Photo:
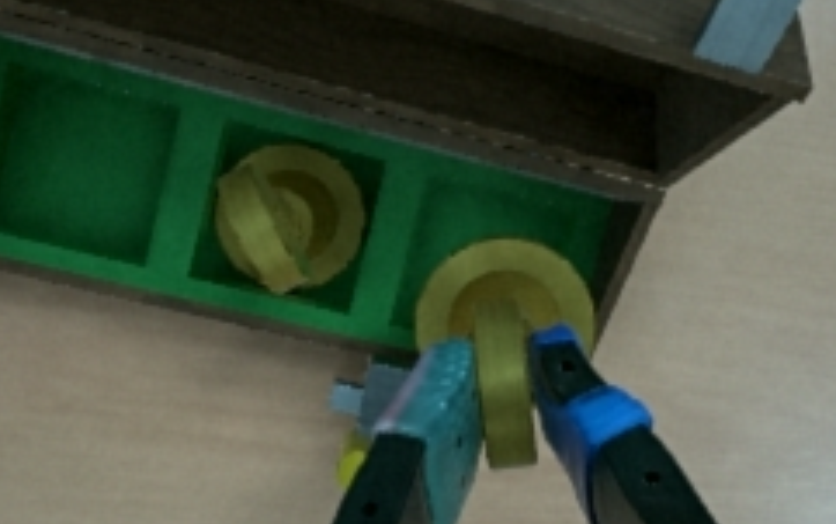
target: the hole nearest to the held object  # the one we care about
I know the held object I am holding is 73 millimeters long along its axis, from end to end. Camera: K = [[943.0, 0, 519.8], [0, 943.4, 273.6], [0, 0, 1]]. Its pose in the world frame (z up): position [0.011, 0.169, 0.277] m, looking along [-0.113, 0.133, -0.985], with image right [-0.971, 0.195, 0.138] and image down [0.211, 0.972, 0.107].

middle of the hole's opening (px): (484, 267)
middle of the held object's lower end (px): (505, 322)
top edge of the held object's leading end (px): (504, 235)
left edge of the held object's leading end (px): (417, 322)
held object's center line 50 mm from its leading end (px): (504, 370)
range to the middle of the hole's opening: 25.9 cm
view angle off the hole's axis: 8°
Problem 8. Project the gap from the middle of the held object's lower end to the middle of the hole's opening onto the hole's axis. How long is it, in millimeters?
Can't tell exactly from nearly end-on: roughly 40 to 67 mm. A side view would settle it.
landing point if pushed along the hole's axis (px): (485, 296)
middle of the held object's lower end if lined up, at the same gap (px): (504, 286)
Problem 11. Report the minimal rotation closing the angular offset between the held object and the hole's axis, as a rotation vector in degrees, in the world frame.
[-1, -7, 0]
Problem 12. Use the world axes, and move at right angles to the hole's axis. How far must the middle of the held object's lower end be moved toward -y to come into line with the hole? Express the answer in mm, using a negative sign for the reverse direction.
8.1
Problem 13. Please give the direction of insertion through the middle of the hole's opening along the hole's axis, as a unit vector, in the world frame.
[0.00, 0.00, -1.00]
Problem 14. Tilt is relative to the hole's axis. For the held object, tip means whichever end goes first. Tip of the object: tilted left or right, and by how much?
Right by 7°
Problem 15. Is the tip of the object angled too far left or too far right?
Too far right
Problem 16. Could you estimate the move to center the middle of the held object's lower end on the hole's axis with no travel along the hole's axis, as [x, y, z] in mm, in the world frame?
[-1.5, -8.1, 0.0]
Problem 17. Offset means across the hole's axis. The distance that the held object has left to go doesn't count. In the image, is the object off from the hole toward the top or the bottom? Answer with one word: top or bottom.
bottom
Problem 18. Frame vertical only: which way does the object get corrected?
Toward the top
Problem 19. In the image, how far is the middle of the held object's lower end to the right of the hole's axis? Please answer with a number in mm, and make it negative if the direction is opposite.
0.1
